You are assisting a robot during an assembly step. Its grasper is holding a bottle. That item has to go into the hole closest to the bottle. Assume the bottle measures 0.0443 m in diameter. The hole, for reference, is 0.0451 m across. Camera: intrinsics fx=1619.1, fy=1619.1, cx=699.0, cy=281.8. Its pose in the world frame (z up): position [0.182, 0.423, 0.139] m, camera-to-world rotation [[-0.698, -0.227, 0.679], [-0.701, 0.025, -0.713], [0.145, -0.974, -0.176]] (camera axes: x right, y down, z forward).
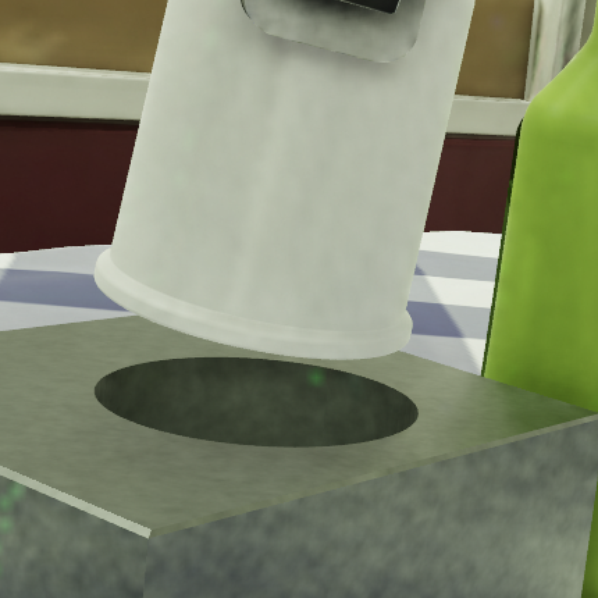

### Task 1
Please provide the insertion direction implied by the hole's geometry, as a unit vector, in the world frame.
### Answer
[0.00, 0.00, -1.00]

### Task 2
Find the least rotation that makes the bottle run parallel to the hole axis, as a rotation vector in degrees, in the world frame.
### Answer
[-4, 6, 0]

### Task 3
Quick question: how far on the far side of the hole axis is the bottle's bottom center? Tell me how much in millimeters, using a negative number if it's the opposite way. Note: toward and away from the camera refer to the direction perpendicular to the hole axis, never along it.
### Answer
0.6

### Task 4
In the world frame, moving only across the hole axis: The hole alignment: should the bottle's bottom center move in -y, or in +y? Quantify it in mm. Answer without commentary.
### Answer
-y, 1.3 mm

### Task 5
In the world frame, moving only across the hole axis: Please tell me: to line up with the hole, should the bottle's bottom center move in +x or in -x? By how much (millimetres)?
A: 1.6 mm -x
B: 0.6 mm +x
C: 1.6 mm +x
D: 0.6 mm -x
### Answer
A

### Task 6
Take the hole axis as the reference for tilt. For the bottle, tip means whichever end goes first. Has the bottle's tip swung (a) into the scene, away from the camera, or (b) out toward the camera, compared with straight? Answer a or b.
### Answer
a

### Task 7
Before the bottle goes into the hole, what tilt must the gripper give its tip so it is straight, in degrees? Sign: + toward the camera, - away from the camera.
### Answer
+3°

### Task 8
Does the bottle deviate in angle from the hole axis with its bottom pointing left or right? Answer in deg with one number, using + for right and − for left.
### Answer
-7

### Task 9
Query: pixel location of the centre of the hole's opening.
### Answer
(260, 398)

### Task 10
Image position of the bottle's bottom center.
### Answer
(255, 306)

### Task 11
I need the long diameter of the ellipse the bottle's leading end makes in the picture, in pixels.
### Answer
321 px

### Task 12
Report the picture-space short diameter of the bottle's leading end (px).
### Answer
83 px

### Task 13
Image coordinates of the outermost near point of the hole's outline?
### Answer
(256, 445)

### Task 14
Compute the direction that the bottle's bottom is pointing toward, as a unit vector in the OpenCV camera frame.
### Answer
[-0.27, 0.95, 0.19]

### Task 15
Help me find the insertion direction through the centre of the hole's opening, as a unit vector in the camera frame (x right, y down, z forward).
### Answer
[-0.14, 0.97, 0.18]

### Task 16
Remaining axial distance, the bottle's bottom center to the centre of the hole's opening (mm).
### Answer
13.4 mm

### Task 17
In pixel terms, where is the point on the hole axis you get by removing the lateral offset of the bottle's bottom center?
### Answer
(269, 308)

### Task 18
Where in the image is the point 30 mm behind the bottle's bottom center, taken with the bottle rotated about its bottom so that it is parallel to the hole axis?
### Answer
(276, 97)

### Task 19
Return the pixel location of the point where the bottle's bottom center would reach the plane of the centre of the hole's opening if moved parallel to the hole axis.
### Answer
(246, 396)
